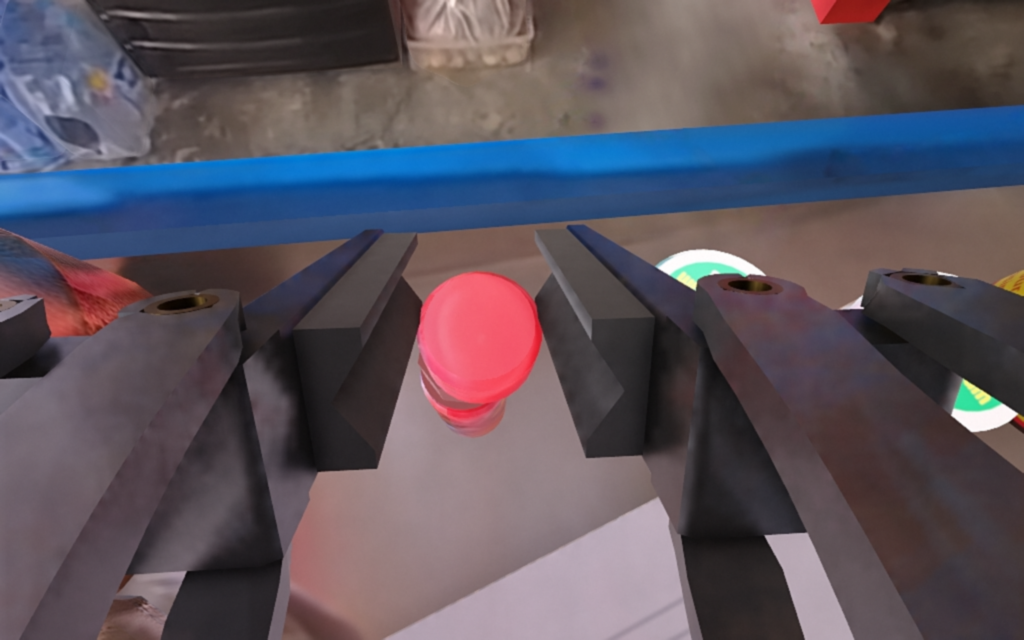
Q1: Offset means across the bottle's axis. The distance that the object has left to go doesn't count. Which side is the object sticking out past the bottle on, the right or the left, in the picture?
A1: right

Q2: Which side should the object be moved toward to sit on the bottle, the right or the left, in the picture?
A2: left

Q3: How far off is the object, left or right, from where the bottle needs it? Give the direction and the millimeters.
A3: 6 mm right

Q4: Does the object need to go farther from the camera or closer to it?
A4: Farther from the camera, by 3 mm.
